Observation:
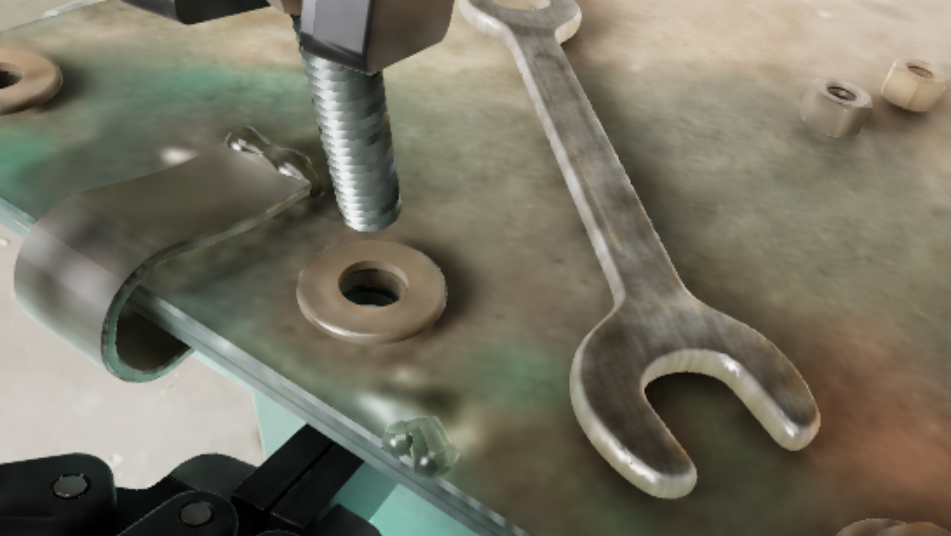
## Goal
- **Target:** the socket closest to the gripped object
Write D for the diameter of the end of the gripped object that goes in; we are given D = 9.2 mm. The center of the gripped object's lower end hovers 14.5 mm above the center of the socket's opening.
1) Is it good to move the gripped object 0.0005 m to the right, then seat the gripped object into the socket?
No. Swing the gripped object's tail end 8 deg to the right and 14 deg away from the viewer, pivoting on its lower end. Then make that move, and slide it straight in.
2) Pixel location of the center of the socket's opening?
(373, 283)
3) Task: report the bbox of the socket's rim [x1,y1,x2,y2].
[337, 260, 408, 307]
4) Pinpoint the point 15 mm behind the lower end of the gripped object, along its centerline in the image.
(357, 139)
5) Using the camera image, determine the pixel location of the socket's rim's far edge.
(374, 260)
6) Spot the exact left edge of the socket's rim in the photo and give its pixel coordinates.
(337, 282)
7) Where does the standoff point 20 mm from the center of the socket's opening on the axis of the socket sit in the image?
(376, 181)
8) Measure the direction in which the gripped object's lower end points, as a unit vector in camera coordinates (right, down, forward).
[-0.05, 0.51, 0.86]
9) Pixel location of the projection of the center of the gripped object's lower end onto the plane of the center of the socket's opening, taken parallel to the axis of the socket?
(370, 282)
